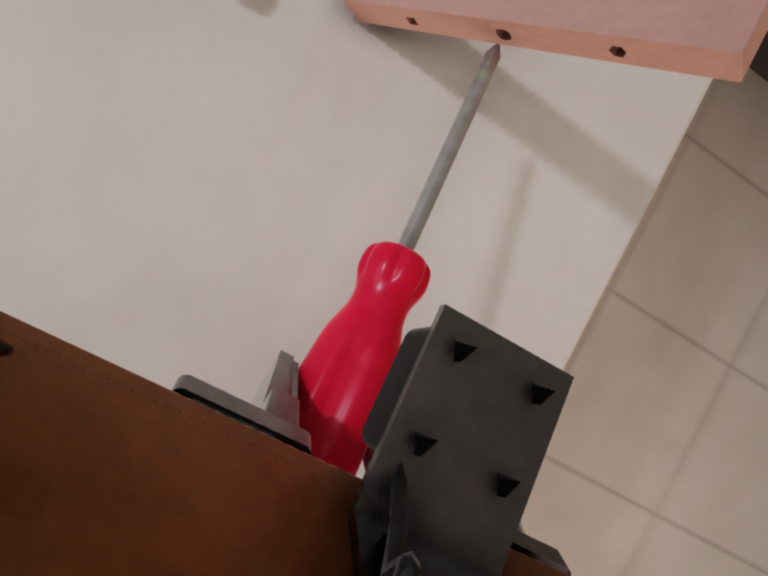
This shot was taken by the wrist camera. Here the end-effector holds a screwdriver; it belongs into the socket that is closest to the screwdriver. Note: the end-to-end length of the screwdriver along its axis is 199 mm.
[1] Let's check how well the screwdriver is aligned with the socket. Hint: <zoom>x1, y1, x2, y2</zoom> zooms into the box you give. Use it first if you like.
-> <zoom>410, 10, 530, 130</zoom>
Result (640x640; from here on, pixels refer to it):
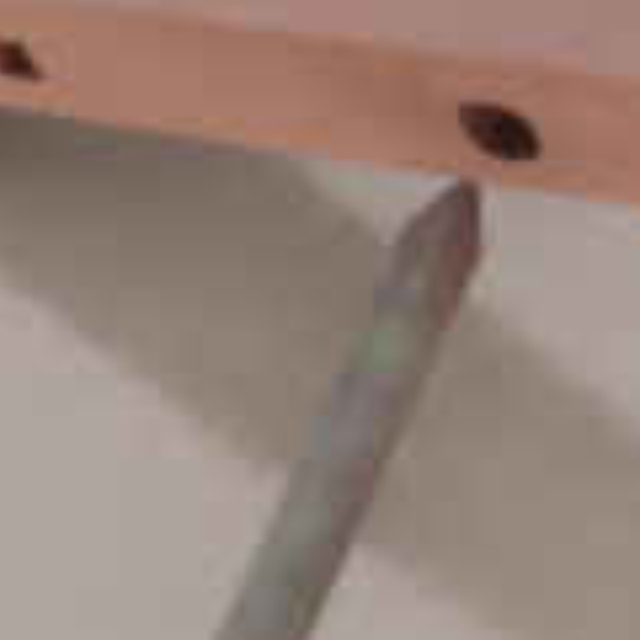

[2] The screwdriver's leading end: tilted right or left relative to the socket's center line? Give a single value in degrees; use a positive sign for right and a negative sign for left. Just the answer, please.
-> -3

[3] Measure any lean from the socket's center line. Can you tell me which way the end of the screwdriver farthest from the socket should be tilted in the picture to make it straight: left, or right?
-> Left

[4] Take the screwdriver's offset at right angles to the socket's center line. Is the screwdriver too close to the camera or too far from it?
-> Too far

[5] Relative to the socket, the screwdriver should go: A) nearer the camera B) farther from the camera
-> A

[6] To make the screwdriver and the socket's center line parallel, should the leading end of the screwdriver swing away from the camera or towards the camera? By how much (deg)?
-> Towards, 15°
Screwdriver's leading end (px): (469, 185)
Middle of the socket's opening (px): (499, 131)
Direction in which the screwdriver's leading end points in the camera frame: [0.40, -0.87, 0.30]
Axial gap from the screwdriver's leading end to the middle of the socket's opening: 3.3 mm
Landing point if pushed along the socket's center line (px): (490, 144)
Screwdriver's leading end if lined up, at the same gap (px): (477, 173)
